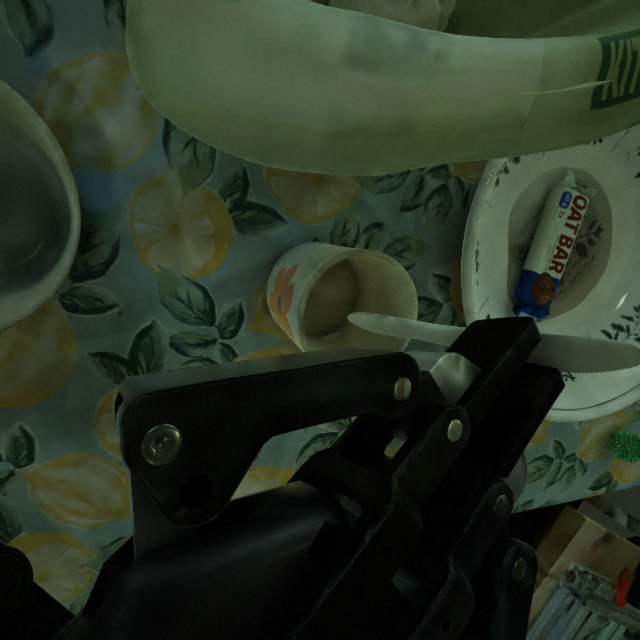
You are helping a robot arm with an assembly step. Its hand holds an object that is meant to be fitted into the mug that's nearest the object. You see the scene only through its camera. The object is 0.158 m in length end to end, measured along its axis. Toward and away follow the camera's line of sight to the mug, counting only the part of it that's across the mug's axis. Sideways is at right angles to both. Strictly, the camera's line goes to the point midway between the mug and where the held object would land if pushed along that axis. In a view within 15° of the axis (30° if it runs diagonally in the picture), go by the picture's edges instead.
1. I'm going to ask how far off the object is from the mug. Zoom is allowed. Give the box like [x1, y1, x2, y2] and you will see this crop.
[210, 190, 450, 430]
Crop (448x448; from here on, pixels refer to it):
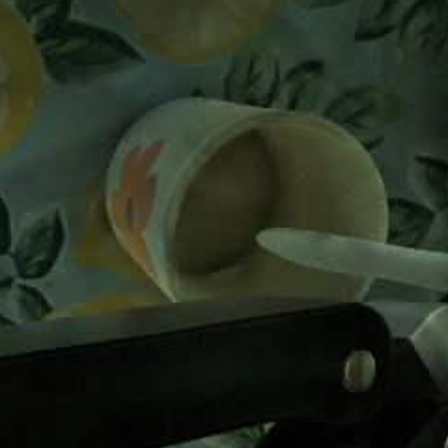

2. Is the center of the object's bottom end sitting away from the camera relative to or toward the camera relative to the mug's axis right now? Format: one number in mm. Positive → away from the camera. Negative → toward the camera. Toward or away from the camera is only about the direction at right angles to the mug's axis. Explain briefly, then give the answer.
Leading end at [258, 239], mug at [282, 236]
Gap along the axis ≈ 9.7 mm
Pushed straight in, it lands at [247, 233]
Its miss has a component of 32.5 px toward the camera
Scale that way ≈ 2.7 px/mm
Offset = 32.5 / 2.7 = 12.0 mm
Final answer: -12.0
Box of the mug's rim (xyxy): [174, 123, 381, 342]
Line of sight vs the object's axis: 26 degrees
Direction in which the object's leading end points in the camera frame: [-0.37, -0.07, 0.93]
